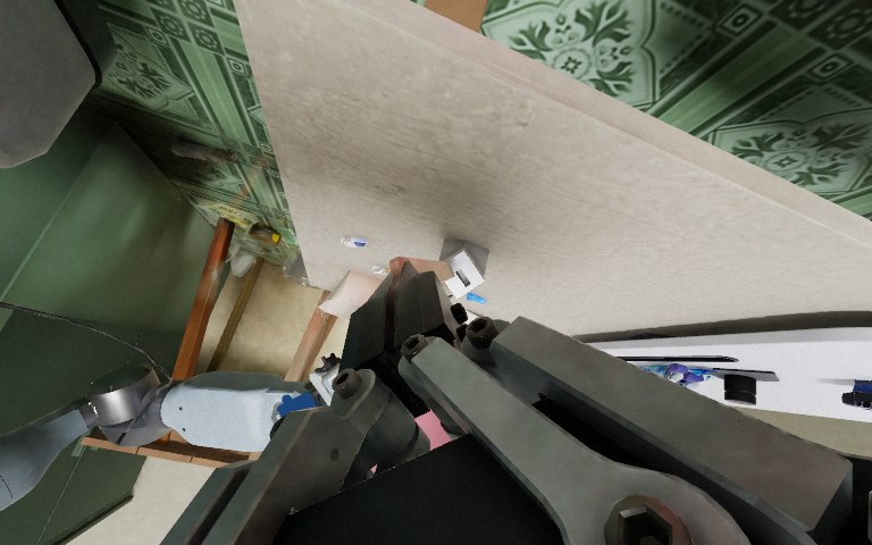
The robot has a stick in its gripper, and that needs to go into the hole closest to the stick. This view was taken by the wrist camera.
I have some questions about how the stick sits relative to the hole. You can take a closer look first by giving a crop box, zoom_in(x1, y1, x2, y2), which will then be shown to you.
zoom_in(380, 200, 500, 320)
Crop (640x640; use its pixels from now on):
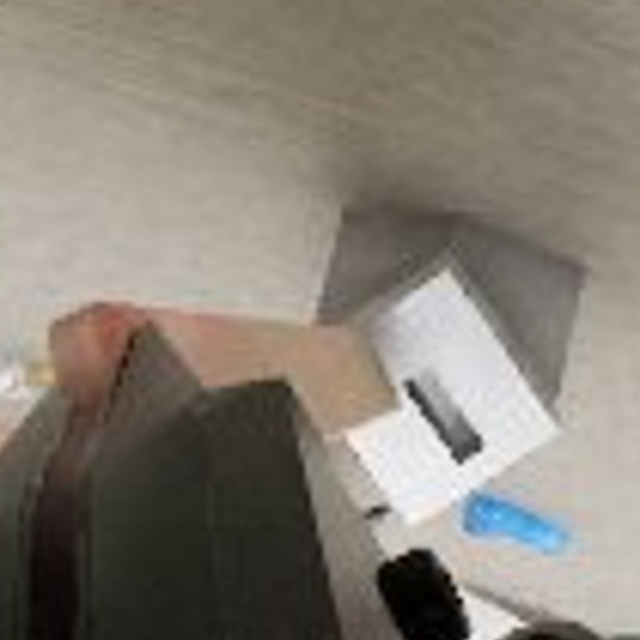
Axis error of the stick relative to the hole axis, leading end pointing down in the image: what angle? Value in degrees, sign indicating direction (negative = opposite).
10
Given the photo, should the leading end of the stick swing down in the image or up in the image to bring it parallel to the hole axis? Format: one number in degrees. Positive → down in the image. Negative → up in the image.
-10
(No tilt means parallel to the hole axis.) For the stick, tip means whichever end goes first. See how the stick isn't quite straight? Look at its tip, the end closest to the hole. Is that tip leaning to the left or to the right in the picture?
Right
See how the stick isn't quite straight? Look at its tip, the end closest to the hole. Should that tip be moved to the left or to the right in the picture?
Left
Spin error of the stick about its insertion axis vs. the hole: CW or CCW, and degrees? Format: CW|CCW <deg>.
CW 7
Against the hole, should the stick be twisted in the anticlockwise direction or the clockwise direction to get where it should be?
anticlockwise
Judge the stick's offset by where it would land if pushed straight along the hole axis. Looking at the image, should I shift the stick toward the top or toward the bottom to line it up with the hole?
Shift it toward the bottom of the image.
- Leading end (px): [375, 373]
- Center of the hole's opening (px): [444, 416]
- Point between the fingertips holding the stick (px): [140, 361]
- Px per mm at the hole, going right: 6.3
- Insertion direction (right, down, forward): [0.09, -0.19, 0.98]
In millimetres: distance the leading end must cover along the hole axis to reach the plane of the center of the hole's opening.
Unclear from nearly end-on: probably 0 to 7 mm. A side view would settle it.
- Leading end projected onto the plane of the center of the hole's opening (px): [376, 370]
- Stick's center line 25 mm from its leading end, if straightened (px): [366, 404]
